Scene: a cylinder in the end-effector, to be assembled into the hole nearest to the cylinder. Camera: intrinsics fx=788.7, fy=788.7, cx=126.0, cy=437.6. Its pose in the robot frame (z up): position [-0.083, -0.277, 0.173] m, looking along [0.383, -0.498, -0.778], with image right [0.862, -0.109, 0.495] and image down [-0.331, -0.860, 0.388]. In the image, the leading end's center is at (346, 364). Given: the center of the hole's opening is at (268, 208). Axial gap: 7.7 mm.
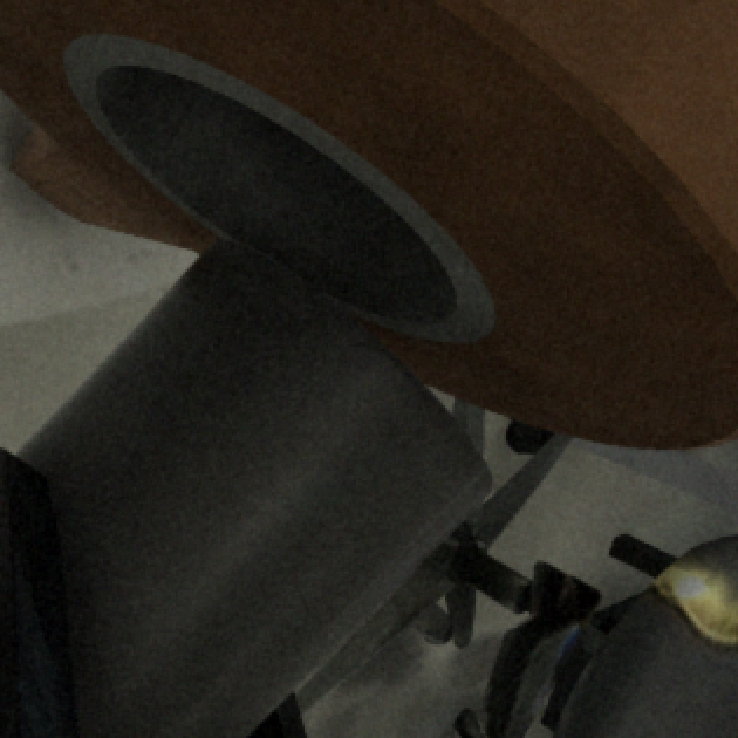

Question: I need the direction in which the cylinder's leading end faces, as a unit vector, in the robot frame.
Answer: [0.80, 0.59, 0.12]
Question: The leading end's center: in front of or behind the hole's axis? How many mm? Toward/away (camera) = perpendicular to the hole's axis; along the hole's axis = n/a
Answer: 10.9 mm behind
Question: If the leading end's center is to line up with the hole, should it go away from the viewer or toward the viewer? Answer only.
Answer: Toward
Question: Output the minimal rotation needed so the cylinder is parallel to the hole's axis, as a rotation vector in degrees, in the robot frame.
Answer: [-5, 5, 7]
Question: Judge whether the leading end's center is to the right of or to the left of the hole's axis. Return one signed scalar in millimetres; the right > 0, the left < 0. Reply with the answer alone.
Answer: 17.3
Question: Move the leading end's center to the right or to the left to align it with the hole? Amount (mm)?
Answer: 17.3 mm left
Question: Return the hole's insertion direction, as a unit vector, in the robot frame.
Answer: [0.72, 0.69, 0.00]
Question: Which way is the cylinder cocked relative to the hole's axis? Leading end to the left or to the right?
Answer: Right
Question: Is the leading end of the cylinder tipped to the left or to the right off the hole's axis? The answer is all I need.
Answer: Right
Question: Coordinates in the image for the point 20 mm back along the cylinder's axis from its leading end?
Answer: (231, 484)
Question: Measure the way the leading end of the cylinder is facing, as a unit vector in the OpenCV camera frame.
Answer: [0.69, -0.72, -0.08]
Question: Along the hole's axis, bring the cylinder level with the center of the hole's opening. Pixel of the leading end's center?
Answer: (383, 310)
